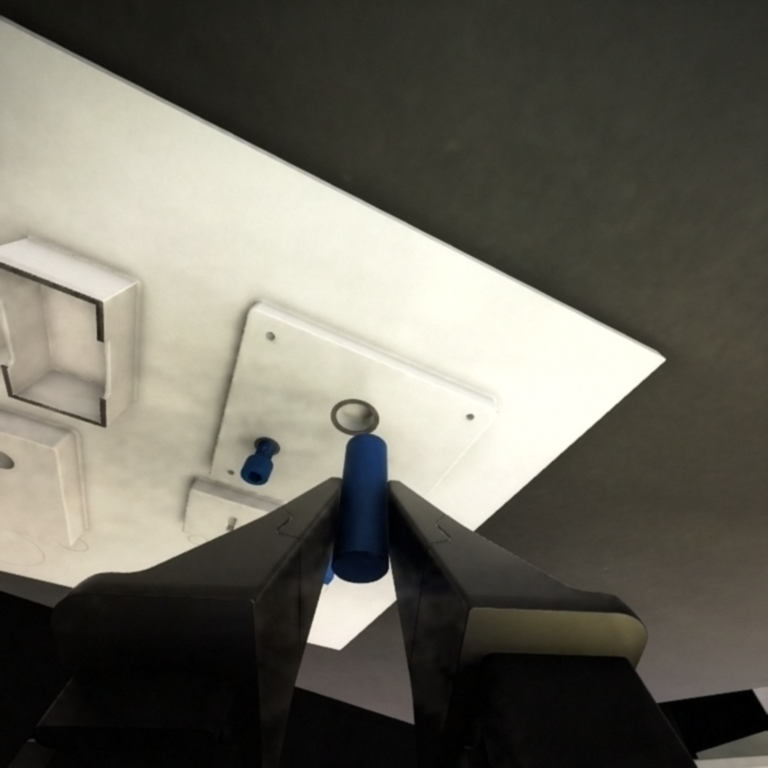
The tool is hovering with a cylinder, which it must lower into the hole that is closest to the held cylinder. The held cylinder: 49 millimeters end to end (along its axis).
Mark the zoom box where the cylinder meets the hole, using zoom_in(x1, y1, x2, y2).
zoom_in(190, 300, 510, 620)
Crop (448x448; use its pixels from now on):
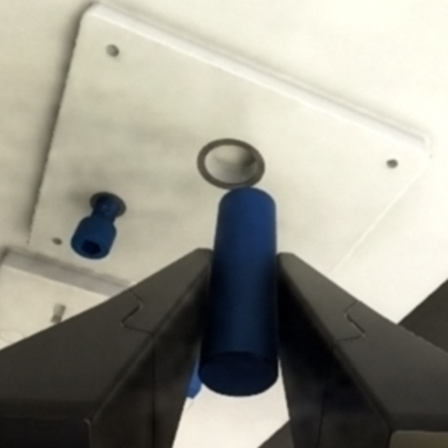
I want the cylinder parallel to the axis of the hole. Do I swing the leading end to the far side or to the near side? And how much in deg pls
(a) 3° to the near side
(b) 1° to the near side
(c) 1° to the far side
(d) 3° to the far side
a
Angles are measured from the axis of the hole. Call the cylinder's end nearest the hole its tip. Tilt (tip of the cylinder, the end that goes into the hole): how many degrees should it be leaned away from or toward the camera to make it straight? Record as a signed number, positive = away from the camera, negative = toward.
-3°
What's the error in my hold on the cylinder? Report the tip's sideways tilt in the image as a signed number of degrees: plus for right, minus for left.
-3°
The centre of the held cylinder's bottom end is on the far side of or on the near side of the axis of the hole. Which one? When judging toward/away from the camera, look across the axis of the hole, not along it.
near side
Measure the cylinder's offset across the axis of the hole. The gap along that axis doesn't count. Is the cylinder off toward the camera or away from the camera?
toward the camera
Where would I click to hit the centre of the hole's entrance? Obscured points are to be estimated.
[230, 165]
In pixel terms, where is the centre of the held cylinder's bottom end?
[247, 207]
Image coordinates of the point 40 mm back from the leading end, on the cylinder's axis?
[240, 336]
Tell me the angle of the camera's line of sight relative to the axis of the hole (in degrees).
42°
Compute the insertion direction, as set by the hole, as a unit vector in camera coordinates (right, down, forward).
[0.06, -0.59, 0.81]
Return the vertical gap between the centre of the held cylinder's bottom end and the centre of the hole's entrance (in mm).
21.1 mm
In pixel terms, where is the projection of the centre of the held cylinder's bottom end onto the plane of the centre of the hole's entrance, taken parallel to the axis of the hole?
[254, 159]
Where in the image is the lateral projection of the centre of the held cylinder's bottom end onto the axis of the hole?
[221, 214]
